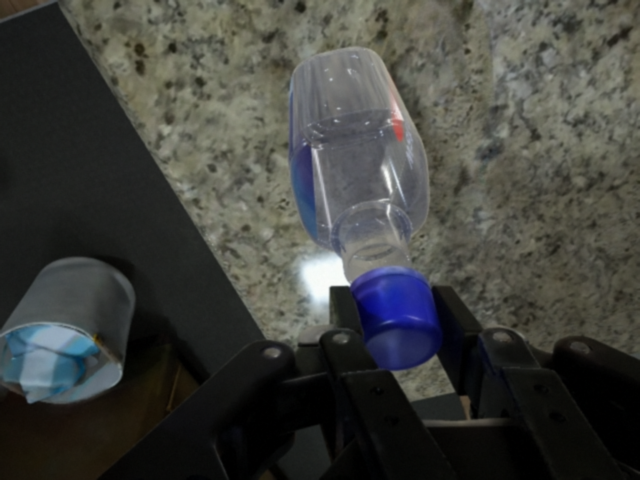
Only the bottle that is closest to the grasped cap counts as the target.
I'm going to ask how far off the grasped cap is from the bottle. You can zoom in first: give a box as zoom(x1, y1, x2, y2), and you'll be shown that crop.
zoom(270, 230, 460, 420)
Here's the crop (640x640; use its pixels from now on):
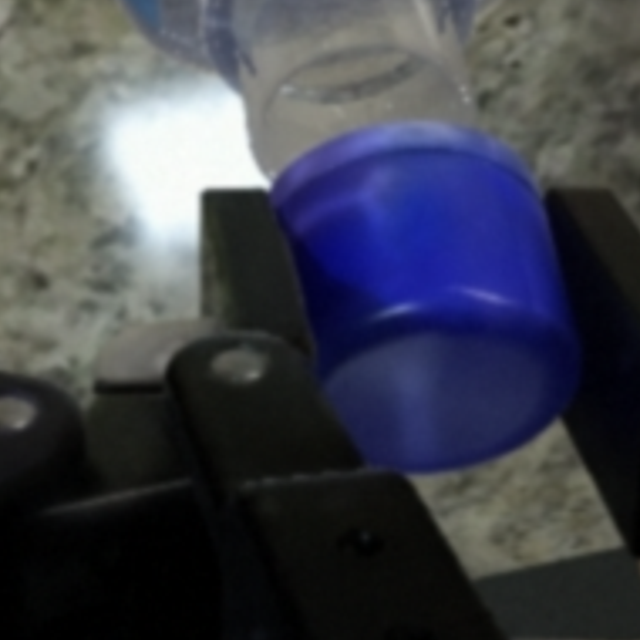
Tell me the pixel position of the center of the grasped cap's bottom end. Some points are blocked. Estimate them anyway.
(397, 218)
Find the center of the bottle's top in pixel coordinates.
(362, 126)
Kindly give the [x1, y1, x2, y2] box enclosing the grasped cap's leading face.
[255, 118, 539, 306]
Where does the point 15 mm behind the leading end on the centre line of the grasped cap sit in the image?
(419, 332)
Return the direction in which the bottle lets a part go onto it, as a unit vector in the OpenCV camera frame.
[-0.04, -0.62, 0.79]
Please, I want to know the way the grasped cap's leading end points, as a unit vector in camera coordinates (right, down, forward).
[-0.04, -0.67, 0.74]
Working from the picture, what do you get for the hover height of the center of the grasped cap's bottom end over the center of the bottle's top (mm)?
7.9
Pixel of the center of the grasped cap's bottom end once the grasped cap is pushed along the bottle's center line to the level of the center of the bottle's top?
(385, 168)
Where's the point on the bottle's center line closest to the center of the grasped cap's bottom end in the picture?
(373, 176)
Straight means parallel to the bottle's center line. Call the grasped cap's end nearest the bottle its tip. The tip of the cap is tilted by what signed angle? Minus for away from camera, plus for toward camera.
+4°
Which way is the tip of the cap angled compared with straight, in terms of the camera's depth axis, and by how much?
Toward the camera, 4°
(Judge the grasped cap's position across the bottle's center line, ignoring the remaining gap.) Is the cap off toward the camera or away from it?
away
